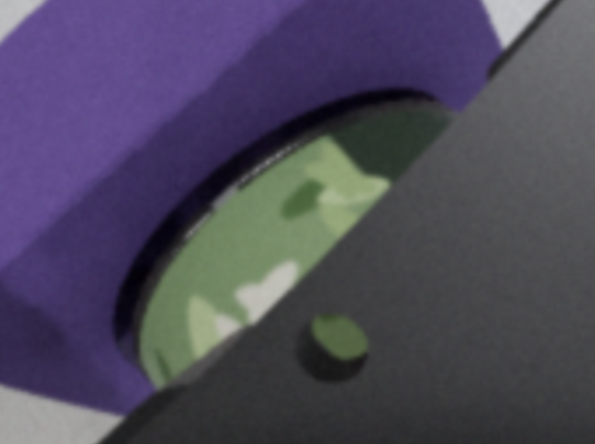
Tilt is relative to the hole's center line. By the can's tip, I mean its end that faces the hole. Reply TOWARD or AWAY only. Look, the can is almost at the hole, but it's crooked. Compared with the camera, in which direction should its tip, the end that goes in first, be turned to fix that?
TOWARD
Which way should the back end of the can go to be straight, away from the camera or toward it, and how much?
Away from the camera, 3 degrees.
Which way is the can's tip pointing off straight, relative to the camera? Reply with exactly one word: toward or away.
away
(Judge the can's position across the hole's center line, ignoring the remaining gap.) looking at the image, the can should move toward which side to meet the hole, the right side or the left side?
the left side
